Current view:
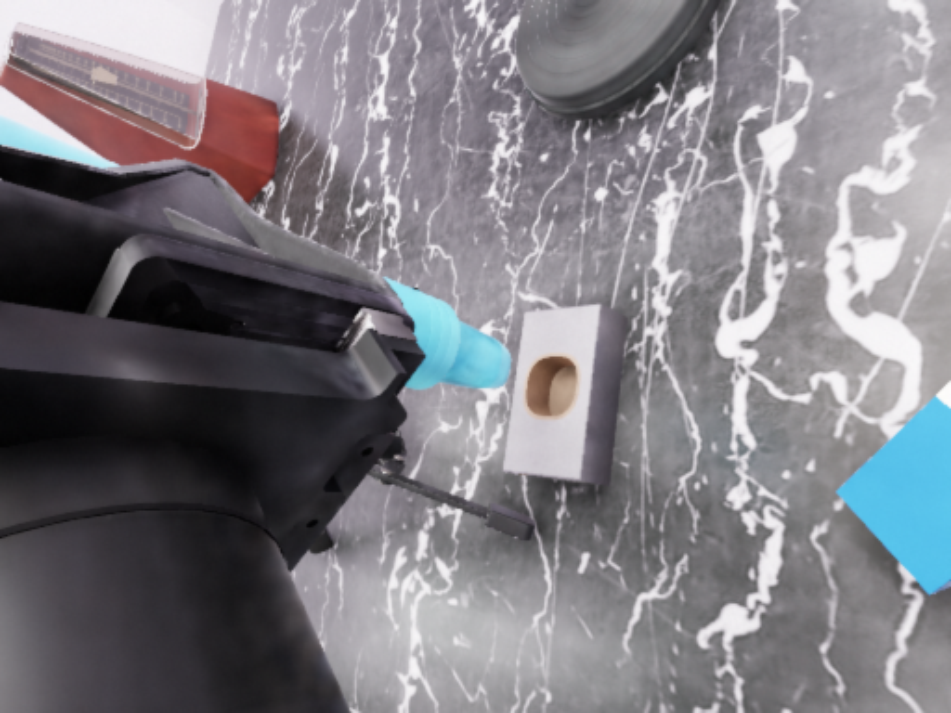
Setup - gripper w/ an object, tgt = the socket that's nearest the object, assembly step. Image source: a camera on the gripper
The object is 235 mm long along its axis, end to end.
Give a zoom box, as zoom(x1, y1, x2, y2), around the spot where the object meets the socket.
zoom(440, 260, 660, 480)
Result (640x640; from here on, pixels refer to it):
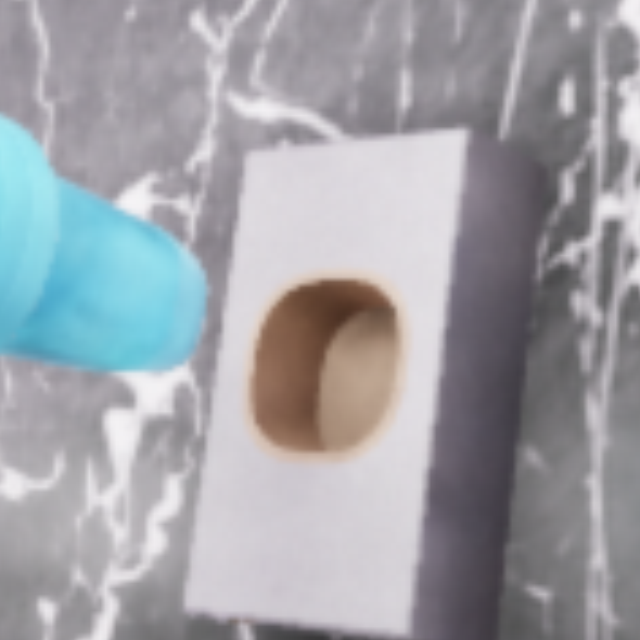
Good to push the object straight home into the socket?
Yes. It's lined up and straight, so push it straight in.
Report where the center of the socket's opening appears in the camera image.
[323, 365]
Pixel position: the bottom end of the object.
[167, 314]
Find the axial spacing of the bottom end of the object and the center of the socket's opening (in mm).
33.3 mm
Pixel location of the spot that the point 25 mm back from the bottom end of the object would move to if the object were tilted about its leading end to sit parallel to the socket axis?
[31, 268]
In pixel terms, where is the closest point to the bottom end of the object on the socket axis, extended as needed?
[167, 312]
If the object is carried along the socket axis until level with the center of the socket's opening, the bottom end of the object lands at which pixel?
[323, 367]
